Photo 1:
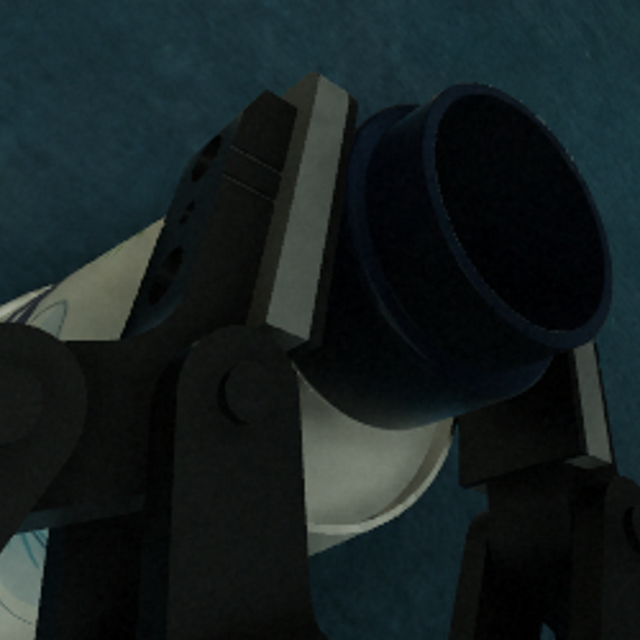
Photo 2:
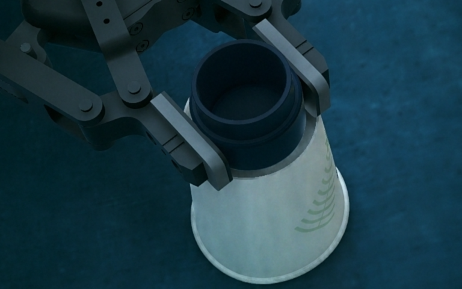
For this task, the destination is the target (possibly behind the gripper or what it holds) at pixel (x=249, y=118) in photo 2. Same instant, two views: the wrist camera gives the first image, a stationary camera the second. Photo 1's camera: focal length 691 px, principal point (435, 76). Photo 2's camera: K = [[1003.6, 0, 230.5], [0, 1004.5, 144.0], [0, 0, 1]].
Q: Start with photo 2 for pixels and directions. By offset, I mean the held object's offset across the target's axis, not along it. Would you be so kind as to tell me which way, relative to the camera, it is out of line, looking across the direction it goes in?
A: Toward the camera

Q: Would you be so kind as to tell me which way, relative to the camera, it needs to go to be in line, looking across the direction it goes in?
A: Away from the camera

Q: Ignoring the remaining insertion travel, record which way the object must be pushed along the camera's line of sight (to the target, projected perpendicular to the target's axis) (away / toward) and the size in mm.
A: Away, 5.9 mm
